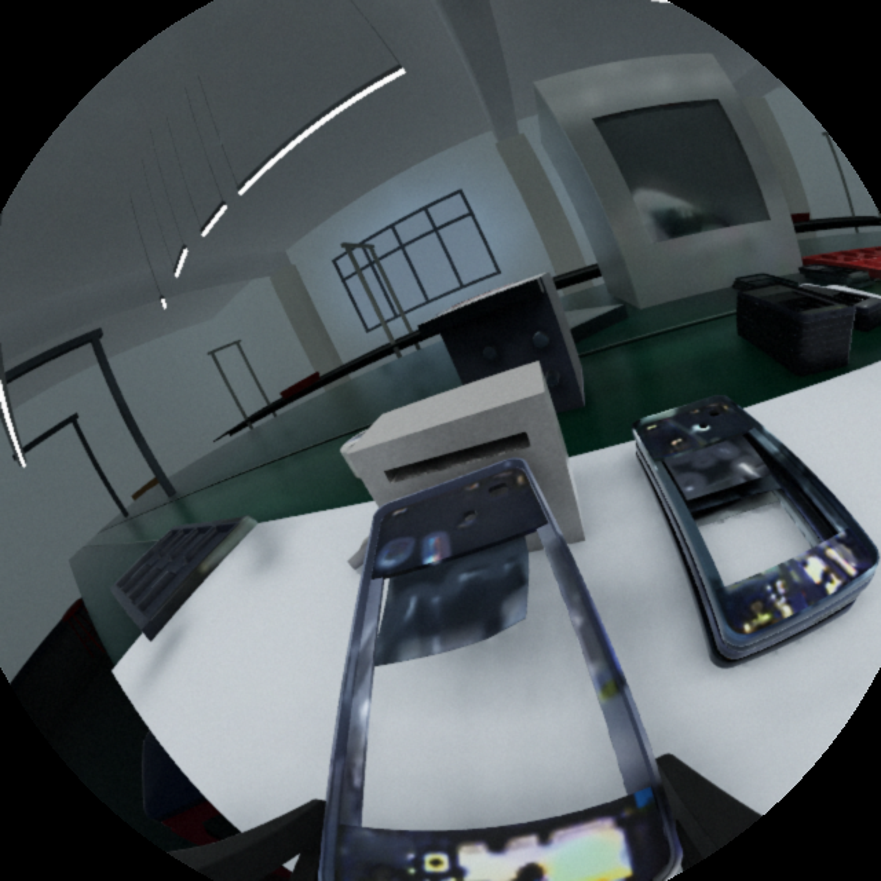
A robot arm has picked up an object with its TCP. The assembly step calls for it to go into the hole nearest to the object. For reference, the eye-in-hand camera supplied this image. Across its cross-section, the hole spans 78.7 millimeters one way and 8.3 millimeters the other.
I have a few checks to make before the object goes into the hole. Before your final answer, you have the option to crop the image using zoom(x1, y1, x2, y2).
zoom(160, 330, 690, 860)
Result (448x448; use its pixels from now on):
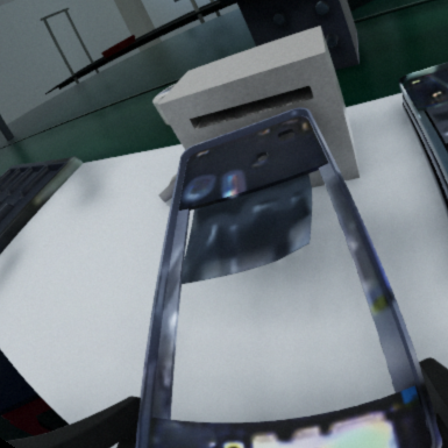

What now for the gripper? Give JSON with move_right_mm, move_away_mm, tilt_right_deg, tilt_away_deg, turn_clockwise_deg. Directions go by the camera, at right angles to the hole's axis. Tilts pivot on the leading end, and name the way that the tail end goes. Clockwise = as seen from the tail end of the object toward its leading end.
{"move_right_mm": -2.7, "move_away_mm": -8.3, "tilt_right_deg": -13, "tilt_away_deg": 7, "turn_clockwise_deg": -1}
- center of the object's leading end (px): (244, 132)
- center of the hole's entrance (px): (247, 109)
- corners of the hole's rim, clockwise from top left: (189, 119), (309, 85), (314, 98), (195, 129)
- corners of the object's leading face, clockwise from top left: (188, 146), (299, 106), (302, 116), (193, 155)
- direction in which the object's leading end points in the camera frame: [-0.03, -0.43, 0.90]
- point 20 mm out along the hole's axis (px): (240, 128)
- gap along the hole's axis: 11 mm
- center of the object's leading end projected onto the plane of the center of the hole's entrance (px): (247, 122)
